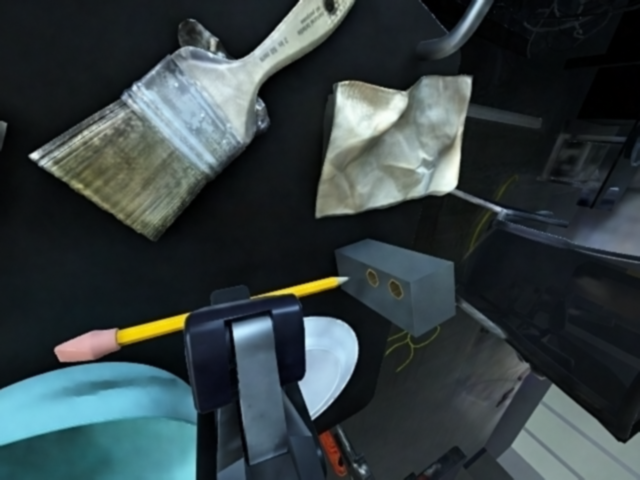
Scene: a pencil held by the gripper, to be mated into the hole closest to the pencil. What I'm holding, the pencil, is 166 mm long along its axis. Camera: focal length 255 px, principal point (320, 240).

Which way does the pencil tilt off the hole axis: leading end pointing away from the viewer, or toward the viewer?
Away
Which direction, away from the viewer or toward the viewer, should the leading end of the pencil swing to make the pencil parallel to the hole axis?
Toward
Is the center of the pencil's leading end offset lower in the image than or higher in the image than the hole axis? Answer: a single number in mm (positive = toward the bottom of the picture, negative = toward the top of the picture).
-6.6
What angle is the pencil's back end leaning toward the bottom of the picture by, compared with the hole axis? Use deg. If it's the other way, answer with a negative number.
-6
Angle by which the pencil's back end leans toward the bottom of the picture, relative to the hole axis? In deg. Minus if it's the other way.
-6
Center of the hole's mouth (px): (372, 278)
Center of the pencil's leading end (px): (350, 277)
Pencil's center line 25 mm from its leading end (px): (322, 285)
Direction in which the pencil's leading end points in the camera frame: [0.88, -0.15, 0.46]
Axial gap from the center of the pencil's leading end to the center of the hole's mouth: 17.8 mm
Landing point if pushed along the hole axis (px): (369, 270)
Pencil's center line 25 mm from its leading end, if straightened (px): (321, 289)
